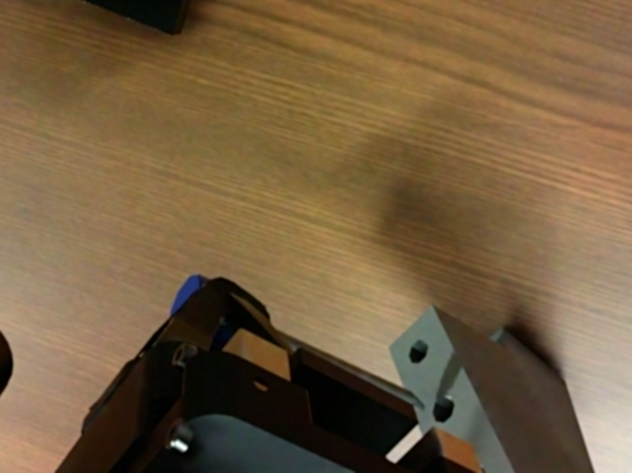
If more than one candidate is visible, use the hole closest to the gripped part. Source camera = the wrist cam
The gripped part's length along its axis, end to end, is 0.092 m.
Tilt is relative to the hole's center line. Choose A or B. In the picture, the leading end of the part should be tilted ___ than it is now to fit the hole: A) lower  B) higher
A
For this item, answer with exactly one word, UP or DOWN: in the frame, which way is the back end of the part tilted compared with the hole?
DOWN
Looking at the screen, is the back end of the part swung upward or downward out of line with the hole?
downward
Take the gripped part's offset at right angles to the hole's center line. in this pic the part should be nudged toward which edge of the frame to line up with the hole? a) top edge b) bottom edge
a
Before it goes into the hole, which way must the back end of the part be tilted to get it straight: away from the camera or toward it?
The back end must be tilted 3° toward the camera.
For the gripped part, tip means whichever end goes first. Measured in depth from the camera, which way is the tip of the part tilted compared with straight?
Toward the camera
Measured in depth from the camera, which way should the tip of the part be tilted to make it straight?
Away from the camera
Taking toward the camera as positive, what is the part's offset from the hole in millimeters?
-4.1 mm
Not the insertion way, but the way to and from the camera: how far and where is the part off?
4.1 mm too far from the camera
